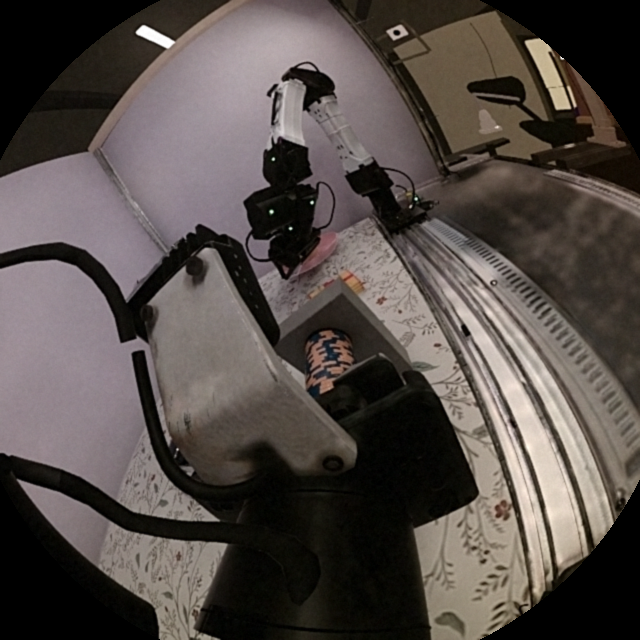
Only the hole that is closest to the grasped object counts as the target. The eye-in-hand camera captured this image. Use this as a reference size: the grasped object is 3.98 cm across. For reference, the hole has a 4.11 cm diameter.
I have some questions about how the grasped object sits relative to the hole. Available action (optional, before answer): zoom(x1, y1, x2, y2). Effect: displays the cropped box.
zoom(290, 300, 390, 400)
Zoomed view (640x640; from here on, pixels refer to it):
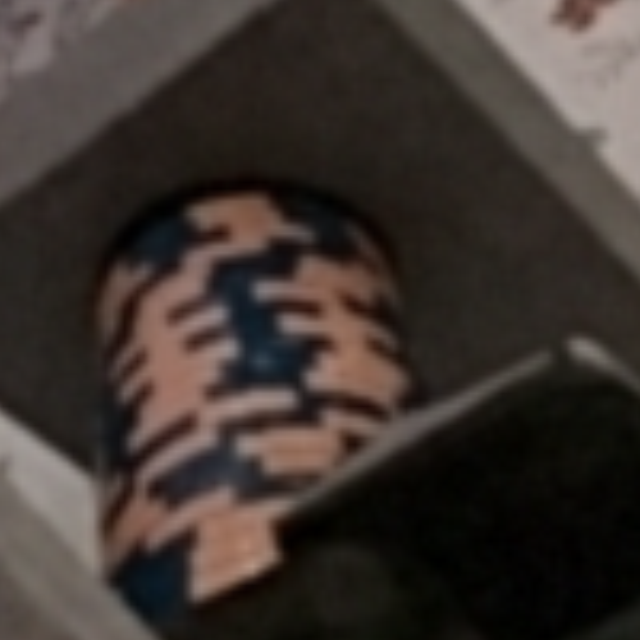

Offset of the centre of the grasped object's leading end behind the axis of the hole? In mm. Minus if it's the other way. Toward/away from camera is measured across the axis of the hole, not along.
0

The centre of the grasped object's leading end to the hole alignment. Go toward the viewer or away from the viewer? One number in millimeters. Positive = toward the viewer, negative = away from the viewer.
0

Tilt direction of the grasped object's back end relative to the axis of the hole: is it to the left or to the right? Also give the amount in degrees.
Right, 4°

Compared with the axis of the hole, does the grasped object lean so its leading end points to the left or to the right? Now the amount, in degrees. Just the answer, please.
Left, 4°

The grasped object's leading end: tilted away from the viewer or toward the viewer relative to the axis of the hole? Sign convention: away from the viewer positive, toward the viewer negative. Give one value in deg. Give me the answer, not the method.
9

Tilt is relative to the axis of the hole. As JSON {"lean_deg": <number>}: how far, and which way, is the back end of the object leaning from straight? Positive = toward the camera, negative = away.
{"lean_deg": 9}

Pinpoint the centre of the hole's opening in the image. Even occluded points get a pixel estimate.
(249, 299)

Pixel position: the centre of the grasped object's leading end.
(248, 329)

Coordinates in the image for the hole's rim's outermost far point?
(251, 408)

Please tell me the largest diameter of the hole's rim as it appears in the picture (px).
308 px

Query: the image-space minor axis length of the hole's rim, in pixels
231 px

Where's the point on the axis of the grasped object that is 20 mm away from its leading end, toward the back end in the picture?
(263, 420)

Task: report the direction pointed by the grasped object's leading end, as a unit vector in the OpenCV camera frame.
[-0.06, -0.44, 0.90]

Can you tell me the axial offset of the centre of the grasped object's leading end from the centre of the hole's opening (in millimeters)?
6 mm

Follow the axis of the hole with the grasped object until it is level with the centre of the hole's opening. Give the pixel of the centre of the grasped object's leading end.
(248, 298)

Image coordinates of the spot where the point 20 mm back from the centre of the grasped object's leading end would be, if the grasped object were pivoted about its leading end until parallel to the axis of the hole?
(251, 440)

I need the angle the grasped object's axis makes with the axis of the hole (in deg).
10°

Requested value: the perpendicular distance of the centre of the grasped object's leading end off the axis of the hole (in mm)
0 mm
